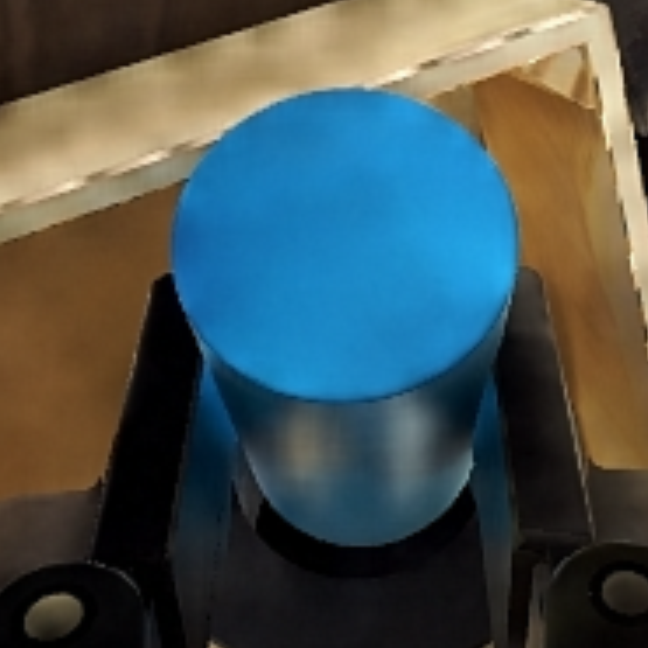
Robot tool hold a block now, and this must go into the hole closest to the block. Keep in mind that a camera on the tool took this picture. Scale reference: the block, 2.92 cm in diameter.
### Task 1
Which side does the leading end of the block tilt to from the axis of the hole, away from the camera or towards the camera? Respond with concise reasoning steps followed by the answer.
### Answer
If it were straight, the block would be seen about 26° from end-on
It's seen about 16° from end-on
Its back end leans 26 - 16 = 10° towards the camera, so its leading end points away from the camera
Answer: away
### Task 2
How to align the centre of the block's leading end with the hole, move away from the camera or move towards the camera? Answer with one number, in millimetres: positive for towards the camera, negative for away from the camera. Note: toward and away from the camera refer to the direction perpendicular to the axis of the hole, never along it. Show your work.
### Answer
Leading end at [364, 431], hole at [362, 454]
Gap along the axis ≈ 6.4 mm
Pushed straight in, it lands at [365, 453]
Its miss has a component of 0.9 px away from the camera
Scale that way ≈ 6.95 px/mm
Offset = 0.9 / 6.95 = 0.1 mm
Answer: 0.1
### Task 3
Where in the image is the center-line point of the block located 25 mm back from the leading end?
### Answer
[358, 368]
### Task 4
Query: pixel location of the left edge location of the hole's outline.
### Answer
[233, 466]
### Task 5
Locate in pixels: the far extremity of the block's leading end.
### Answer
[356, 325]
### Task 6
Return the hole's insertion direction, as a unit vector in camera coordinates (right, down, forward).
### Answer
[-0.06, 0.60, 0.80]
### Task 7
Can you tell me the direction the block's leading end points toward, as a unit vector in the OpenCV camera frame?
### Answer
[-0.08, 0.44, 0.89]
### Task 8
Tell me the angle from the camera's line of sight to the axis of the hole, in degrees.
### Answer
25
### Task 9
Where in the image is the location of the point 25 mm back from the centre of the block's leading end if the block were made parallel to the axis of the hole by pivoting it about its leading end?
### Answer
[357, 330]
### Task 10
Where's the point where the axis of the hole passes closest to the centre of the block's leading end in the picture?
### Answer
[360, 432]
